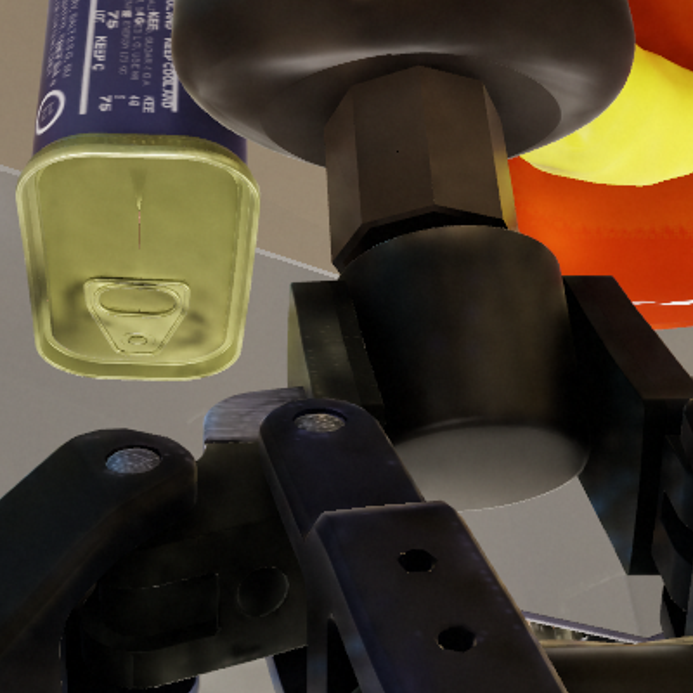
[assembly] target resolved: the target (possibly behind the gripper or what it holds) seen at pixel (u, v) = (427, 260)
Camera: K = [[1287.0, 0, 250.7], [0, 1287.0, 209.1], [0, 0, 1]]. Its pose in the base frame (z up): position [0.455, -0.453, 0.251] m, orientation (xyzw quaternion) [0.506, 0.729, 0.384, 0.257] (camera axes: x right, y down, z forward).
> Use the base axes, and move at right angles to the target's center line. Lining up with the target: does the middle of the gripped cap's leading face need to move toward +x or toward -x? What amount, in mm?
-x, 1.0 mm

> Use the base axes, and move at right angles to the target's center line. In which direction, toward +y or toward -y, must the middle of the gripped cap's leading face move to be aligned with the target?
-y

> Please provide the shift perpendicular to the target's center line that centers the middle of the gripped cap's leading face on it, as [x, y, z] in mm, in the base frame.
[-1.0, -3.0, 0.0]

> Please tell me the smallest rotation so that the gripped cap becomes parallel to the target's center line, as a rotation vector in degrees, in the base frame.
[2, -1, 0]

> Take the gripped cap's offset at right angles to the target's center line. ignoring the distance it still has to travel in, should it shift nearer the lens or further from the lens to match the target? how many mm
nearer the lens, 2.4 mm

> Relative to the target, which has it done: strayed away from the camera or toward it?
away

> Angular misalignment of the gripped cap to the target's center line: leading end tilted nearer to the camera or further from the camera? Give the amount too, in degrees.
Nearer, 2 degrees

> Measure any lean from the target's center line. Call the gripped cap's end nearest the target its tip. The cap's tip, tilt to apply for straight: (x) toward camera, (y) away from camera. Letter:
y

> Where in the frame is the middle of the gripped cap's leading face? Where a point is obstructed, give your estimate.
(445, 285)

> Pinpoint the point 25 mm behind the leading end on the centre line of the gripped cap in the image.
(468, 462)

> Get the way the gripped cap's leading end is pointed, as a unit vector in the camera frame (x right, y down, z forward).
[-0.03, -0.84, 0.55]

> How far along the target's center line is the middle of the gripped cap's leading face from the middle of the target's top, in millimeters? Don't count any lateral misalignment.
2.6 mm

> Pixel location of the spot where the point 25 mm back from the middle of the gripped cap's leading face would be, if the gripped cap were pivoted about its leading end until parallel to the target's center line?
(465, 459)

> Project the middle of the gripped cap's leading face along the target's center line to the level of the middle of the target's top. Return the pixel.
(443, 268)
